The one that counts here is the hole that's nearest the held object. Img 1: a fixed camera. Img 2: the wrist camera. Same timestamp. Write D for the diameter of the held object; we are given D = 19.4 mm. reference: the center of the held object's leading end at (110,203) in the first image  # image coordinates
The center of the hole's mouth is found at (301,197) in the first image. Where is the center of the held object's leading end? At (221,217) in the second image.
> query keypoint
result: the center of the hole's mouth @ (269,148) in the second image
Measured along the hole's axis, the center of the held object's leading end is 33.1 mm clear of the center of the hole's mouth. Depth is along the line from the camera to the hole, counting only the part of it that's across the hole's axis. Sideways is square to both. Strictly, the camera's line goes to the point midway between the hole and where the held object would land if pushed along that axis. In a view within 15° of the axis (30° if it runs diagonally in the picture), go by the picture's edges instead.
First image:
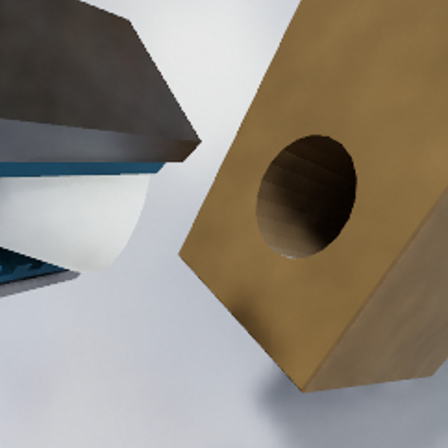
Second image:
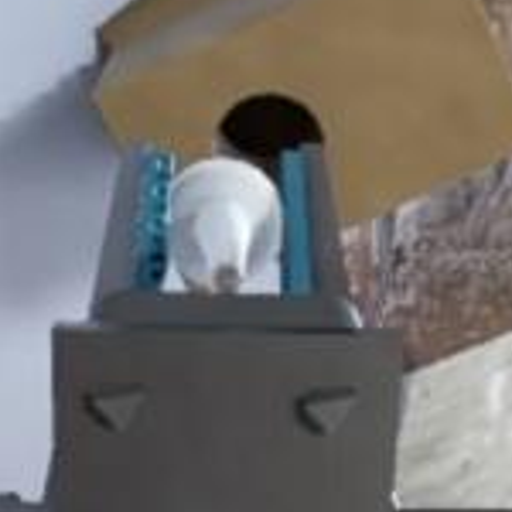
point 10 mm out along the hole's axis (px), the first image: (263,183)
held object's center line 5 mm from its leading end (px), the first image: (73,188)
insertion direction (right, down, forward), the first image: [0.71, 0.03, 0.70]
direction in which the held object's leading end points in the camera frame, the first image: [0.74, 0.22, 0.63]
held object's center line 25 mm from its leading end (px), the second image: (223,234)
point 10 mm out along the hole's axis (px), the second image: (270,161)
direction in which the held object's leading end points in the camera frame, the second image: [0.00, -0.10, 1.00]
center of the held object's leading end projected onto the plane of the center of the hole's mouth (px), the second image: (222,165)
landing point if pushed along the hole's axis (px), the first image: (273,242)

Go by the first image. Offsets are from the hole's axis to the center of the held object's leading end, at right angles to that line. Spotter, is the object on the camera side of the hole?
No

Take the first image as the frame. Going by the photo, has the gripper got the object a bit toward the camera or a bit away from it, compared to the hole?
A bit away from the camera, 3 mm.

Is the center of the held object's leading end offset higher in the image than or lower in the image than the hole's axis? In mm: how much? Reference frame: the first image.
9 mm lower

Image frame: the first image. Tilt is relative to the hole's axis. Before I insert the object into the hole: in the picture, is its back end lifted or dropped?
Lifted

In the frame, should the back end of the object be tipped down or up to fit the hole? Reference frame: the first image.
down

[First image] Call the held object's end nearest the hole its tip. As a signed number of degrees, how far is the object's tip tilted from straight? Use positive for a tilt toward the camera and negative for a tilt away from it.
+8.1°

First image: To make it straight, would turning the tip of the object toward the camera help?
No
